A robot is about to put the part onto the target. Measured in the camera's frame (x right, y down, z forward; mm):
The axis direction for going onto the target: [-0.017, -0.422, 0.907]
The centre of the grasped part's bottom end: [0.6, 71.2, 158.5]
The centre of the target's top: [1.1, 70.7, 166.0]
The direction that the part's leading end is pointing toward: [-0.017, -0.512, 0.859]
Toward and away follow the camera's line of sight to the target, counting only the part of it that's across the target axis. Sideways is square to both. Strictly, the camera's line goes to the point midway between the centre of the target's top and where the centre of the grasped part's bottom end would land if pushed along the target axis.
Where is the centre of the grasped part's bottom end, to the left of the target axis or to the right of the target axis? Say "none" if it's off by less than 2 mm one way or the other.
none

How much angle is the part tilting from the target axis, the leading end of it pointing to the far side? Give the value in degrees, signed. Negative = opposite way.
-6

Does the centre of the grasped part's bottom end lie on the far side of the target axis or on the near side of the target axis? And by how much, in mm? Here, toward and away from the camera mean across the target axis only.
3 mm to the near side
